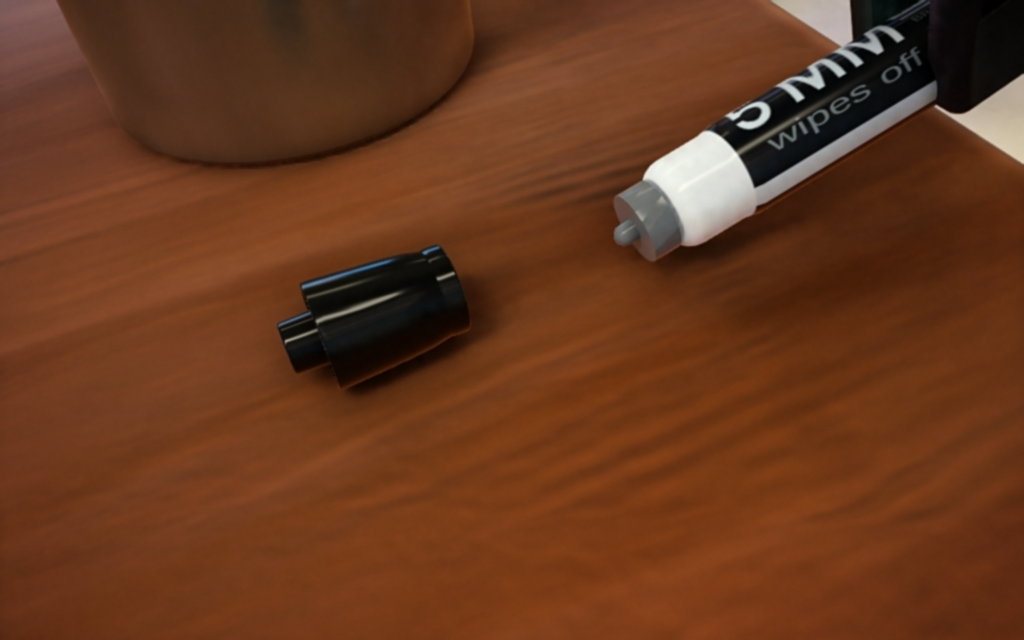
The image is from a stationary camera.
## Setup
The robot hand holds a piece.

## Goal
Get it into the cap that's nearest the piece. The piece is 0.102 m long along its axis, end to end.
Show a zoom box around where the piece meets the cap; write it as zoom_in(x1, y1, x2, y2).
zoom_in(410, 0, 950, 540)
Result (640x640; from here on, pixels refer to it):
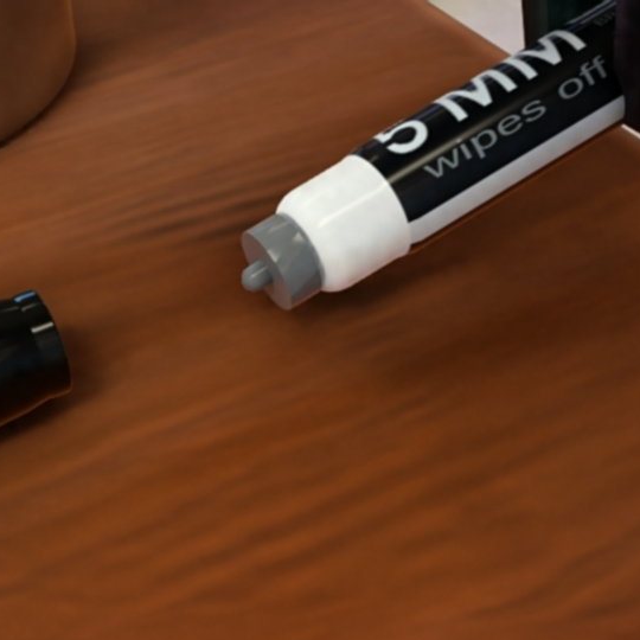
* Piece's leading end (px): x=243, y=285
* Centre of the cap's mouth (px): x=50, y=340
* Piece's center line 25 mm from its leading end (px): x=386, y=199
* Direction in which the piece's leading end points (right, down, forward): [-0.85, 0.51, -0.08]
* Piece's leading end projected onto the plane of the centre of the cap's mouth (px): x=59, y=354
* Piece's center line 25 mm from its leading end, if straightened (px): x=386, y=230
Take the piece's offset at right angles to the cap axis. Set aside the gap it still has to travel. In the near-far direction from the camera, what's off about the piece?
It's too near the camera.
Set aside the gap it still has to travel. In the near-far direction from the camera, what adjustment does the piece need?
Move it farther from the camera.
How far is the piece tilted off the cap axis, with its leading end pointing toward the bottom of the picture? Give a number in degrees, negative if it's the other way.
10
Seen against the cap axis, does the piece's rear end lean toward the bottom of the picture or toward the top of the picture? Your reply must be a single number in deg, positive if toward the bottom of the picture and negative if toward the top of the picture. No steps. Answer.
-10
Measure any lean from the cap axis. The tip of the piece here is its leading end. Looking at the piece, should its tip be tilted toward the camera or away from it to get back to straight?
toward
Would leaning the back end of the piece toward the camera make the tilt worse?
Yes
